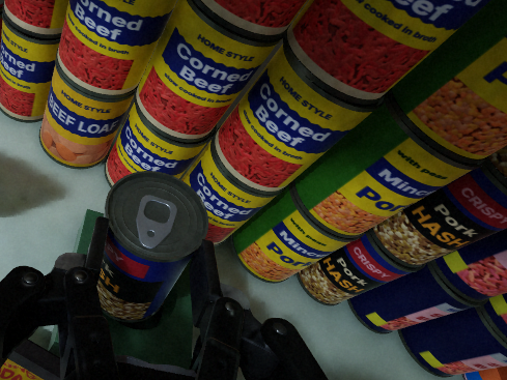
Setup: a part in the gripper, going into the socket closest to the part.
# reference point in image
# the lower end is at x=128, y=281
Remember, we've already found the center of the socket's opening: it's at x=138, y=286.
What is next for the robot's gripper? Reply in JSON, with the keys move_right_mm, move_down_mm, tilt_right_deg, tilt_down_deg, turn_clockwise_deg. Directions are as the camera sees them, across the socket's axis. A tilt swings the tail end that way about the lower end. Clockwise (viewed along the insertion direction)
{"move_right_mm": 8.7, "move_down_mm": 0.3, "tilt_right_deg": 6, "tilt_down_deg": 4, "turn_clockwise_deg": 0}
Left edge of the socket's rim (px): x=97, y=281
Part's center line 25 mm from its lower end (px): x=135, y=264
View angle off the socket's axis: 26.8°
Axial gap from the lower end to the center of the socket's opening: 5 mm
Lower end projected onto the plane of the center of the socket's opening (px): x=125, y=284
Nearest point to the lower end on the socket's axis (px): x=140, y=283
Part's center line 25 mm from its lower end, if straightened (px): x=140, y=267
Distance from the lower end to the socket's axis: 9 mm
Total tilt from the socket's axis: 7.6°
